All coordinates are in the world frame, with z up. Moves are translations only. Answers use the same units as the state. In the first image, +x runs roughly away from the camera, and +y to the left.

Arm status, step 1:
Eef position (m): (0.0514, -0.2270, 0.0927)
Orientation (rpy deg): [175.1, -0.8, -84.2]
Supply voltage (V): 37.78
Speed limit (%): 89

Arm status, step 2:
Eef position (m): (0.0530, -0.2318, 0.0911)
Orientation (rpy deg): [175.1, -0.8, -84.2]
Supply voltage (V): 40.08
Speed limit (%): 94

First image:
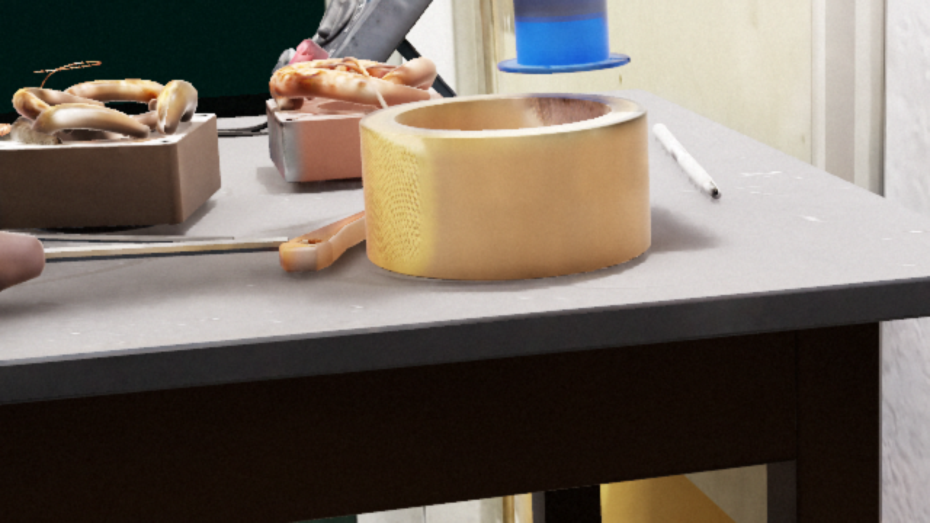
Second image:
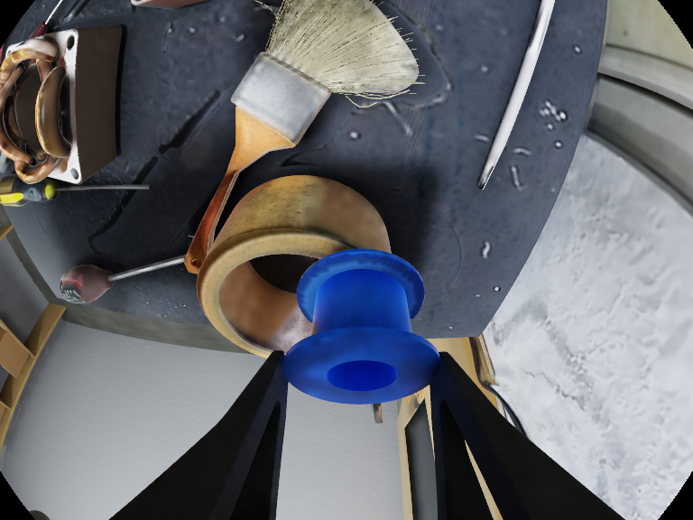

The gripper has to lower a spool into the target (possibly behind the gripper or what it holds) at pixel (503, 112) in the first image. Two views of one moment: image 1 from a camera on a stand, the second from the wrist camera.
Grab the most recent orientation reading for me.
[175.1, -0.8, -84.2]
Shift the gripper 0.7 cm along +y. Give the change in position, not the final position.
(0.0000, 0.0070, 0.0000)
